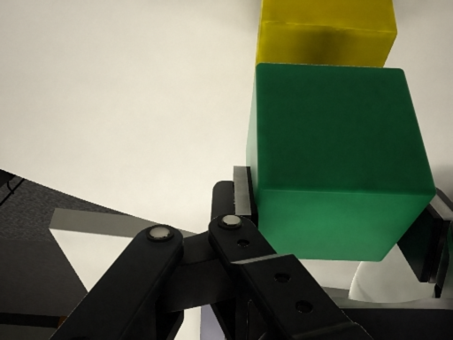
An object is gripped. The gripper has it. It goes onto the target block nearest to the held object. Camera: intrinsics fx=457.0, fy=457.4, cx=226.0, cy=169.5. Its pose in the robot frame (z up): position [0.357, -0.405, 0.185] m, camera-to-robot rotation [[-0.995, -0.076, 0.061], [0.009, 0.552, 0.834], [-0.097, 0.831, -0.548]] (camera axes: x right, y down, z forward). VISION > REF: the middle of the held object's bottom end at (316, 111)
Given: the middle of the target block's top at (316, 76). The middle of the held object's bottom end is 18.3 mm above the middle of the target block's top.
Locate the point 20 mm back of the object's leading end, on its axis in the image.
(320, 155)

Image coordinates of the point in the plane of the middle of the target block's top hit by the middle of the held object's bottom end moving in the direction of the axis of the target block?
(315, 77)

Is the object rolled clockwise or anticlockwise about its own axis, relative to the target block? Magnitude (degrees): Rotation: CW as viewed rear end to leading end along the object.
0.2° clockwise

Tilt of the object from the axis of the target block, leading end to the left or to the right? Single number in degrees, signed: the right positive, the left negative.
-4.3

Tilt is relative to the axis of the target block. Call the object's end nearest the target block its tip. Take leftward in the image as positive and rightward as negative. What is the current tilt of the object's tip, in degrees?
4.3°

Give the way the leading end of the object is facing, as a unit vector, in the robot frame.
[0.07, 0.00, -1.00]

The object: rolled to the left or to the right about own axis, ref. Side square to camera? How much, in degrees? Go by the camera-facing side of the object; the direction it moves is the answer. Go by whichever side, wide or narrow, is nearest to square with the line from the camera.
15.4° right

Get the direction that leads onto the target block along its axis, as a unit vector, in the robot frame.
[0.00, 0.00, -1.00]

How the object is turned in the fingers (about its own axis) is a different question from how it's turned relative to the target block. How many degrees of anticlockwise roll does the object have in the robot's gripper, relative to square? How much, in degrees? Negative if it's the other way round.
-1.2
